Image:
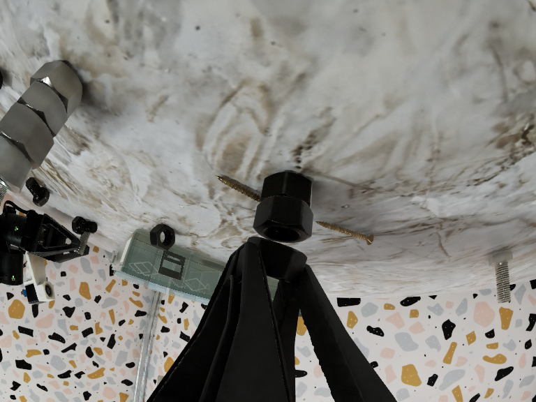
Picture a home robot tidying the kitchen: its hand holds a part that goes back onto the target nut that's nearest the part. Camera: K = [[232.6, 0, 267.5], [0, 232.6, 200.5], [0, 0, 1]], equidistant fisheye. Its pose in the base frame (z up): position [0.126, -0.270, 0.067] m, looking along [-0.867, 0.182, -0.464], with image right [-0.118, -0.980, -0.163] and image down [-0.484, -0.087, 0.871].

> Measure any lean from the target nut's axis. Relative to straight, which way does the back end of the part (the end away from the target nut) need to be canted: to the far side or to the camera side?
Camera side

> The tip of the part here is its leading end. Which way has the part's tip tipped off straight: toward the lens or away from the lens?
Toward the lens, by 12.2°.

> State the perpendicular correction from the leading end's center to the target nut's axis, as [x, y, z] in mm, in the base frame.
[-1.6, -0.3, 0.0]

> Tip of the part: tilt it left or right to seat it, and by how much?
Left by 10.5°

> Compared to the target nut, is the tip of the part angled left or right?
Right.

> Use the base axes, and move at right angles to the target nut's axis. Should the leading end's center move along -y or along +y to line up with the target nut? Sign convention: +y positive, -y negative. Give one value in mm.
-0.3

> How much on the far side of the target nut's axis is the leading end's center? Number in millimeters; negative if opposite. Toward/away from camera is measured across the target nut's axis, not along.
-1.6

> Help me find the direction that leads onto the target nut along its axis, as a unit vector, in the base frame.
[0.00, 0.00, -1.00]
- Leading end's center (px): x=278, y=245
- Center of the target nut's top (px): x=281, y=234
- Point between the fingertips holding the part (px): x=270, y=262
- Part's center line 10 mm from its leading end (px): x=269, y=269
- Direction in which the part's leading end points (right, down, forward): [0.34, -0.91, 0.25]
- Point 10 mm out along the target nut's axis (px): x=278, y=259
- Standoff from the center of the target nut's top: 5.0 mm
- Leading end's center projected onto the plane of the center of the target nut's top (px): x=280, y=233
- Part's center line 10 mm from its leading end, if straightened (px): x=274, y=270
